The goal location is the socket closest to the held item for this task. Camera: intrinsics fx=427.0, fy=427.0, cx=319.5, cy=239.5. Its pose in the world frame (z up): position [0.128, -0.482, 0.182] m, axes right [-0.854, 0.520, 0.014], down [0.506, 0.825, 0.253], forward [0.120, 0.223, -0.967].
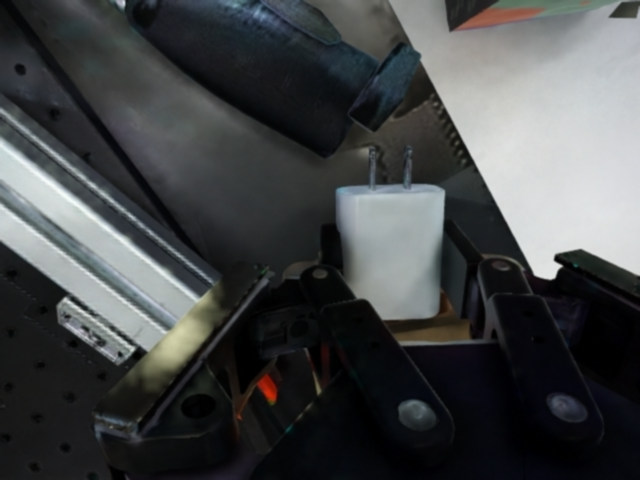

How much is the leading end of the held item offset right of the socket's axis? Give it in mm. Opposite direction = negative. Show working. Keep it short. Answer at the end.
Leading end at [387, 307], socket at [402, 306]
Gap along the axis ≈ 4.7 mm
Pushed straight in, it lands at [389, 318]
Its miss has a component of 15.1 px left
Scale that way ≈ 2.48 px/mm
Offset = 15.1 / 2.48 = 6.1 mm
Answer: -6.1
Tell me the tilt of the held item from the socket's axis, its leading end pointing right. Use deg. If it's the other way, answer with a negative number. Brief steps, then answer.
Leading end at [387, 307]
50 mm back along its center line: [388, 181]
If it were straight, that would be at [370, 183]
The difference has a component of 18.4 px right
At about 2.76 px/mm, that's 18.4 / 2.76 = 6.7 mm
Its back end leans asin(6.7 / 50) = 8° that way, so its leading end points left
Answer: -8
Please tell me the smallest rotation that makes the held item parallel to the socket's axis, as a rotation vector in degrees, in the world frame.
[0, 0, 8]
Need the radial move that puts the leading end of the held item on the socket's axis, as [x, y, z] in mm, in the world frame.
[-6.8, 2.7, -9.0]
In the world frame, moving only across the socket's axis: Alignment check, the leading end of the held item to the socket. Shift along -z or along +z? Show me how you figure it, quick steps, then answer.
Move right ≈ 6.1 mm, along [-0.92, 0.37, 0.13]
Move farther from the camera ≈ 9.9 mm, along [-0.12, 0.05, -0.99]
z: 6.1 × 0.13 + 9.9 × -0.99 = -9.0 mm
Answer: -z
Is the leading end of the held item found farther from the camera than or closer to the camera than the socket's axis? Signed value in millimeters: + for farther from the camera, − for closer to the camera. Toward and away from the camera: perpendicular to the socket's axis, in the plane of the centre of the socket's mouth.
-9.9
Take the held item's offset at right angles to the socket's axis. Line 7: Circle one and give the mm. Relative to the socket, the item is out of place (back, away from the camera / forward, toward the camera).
Forward, toward the camera, 9.9 mm
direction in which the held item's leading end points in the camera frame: [0.03, 0.97, 0.26]
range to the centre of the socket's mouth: 18.4 cm
